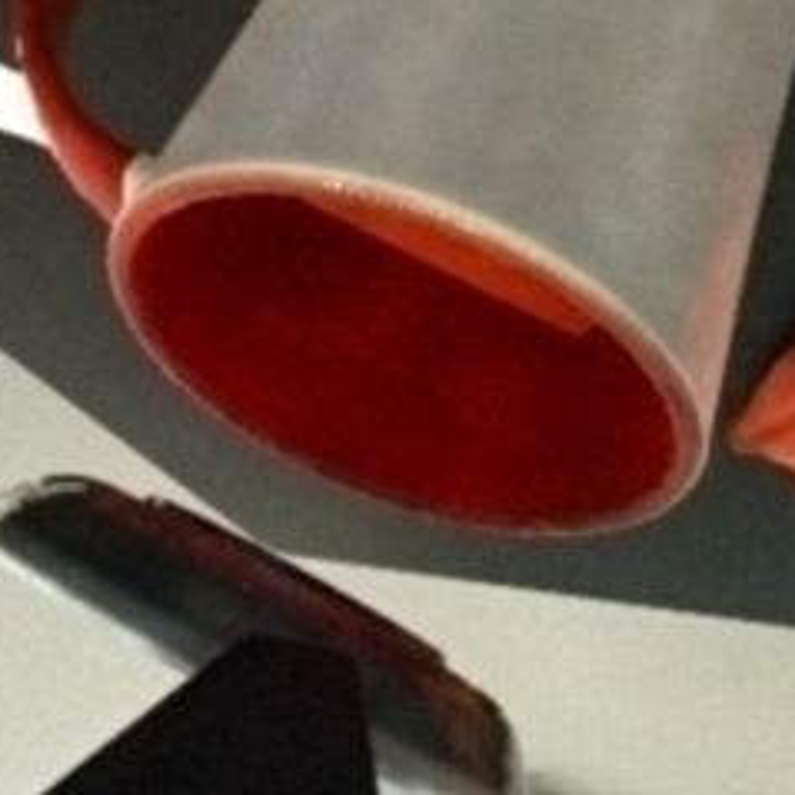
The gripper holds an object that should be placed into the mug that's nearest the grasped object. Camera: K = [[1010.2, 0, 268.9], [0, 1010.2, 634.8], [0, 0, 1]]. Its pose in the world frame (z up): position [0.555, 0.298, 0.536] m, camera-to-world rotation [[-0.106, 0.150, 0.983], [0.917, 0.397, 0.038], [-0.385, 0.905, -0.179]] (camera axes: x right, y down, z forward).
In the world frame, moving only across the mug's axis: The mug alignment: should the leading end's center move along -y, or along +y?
+y
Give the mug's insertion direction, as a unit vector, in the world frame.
[0.00, 0.00, -1.00]
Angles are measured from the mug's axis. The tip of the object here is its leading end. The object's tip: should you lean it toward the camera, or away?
away
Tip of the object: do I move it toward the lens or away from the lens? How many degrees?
Away from the lens, 11.7°
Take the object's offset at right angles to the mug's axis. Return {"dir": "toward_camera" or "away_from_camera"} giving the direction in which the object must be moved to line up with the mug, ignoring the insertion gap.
{"dir": "away_from_camera"}
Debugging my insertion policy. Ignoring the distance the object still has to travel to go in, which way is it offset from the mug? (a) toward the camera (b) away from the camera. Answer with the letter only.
a
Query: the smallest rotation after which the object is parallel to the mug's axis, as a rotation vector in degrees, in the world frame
[-6, -12, 0]
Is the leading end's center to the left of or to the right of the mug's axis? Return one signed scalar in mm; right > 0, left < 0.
-1.5
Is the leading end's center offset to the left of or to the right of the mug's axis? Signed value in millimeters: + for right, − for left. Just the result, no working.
-1.5
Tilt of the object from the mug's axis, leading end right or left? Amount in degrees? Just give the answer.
right, 6.0°
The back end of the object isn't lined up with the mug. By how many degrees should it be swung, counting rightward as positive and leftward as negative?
+6.0°
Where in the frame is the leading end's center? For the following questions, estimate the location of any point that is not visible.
(298, 576)
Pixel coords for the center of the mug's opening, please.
(385, 396)
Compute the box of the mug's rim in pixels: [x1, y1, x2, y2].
[129, 201, 675, 529]
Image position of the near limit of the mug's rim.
(454, 239)
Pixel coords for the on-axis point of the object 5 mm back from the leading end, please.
(281, 607)
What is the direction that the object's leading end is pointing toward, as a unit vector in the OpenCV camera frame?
[0.48, -0.87, -0.02]
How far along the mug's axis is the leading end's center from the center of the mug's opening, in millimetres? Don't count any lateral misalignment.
31.6 mm
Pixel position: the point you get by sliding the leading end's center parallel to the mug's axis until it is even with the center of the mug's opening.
(381, 380)
